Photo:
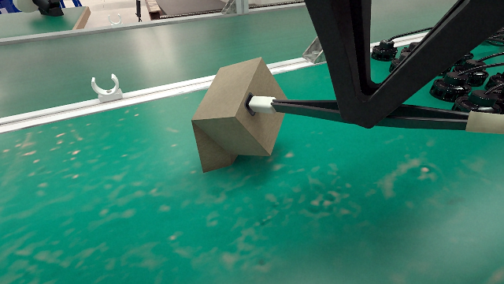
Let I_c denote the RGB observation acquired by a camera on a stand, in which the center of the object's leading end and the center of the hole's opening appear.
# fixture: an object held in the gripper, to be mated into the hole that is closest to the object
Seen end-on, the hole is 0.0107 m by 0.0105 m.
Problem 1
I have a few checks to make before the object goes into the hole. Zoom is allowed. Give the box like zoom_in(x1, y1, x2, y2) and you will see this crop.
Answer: zoom_in(220, 50, 320, 150)
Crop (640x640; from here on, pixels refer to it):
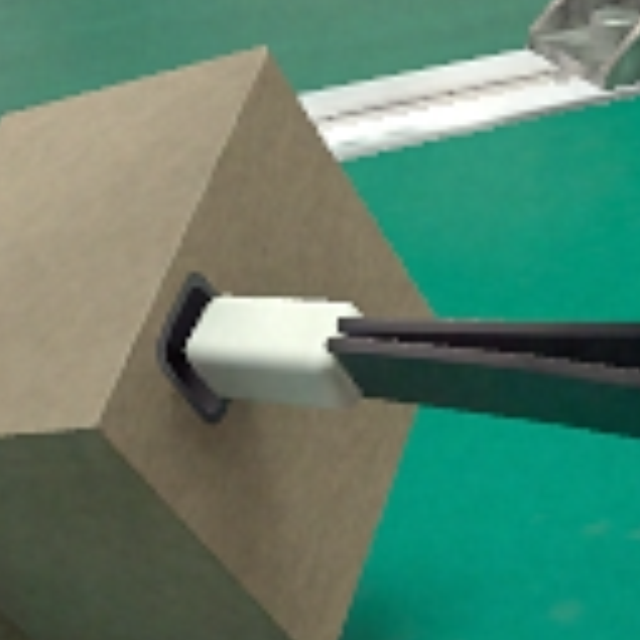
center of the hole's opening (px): [204, 349]
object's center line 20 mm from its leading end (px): [366, 359]
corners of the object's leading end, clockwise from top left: [209, 288], [249, 339], [214, 402], [173, 353]
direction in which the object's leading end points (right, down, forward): [-0.74, -0.17, 0.65]

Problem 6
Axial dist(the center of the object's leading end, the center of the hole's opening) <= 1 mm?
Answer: yes
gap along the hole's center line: 1 mm
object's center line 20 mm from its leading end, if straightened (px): [375, 326]
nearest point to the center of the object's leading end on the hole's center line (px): [211, 348]
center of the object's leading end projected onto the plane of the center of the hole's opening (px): [205, 347]

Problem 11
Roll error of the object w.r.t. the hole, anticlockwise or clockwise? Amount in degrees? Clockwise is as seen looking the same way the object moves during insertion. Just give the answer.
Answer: 2° anticlockwise

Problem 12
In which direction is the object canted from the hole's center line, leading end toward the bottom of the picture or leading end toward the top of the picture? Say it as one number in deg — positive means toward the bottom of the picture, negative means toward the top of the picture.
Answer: -8

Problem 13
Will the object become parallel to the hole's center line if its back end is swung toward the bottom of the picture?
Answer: no

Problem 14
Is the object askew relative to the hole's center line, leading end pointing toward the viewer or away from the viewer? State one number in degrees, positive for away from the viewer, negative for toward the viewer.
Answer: 5

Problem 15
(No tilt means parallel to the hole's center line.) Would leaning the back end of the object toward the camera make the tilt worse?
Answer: Yes
